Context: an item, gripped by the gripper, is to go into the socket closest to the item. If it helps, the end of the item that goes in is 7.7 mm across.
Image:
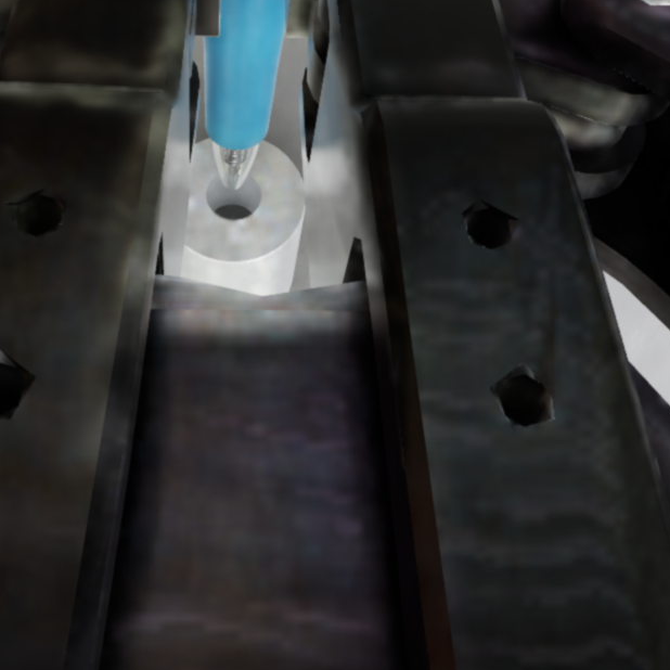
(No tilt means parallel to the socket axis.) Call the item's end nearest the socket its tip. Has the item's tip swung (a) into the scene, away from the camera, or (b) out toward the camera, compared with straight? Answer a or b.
b

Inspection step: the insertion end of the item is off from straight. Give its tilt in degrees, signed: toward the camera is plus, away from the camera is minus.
7°

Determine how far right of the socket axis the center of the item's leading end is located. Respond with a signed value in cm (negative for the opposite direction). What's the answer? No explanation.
-0.03

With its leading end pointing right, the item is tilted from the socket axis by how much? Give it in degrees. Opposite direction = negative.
-1

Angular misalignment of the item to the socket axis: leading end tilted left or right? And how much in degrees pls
Left, 1°

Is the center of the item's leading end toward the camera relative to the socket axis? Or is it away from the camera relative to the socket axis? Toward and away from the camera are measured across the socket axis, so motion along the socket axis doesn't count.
Toward

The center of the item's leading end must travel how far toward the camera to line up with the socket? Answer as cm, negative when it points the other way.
-0.25

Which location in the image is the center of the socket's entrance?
(233, 194)

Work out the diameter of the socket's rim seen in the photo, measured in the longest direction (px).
55 px

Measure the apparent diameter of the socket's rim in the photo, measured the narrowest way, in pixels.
49 px

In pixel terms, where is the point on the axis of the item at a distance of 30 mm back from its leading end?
(241, 56)

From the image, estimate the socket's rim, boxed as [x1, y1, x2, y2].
[206, 170, 261, 219]

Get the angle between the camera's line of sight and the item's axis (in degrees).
36°

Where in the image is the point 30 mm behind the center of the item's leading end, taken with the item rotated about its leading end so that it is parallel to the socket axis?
(238, 75)

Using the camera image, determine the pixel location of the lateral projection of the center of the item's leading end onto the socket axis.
(235, 167)

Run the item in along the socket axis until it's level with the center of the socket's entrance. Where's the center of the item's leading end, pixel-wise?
(231, 207)

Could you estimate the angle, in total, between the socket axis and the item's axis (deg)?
7°
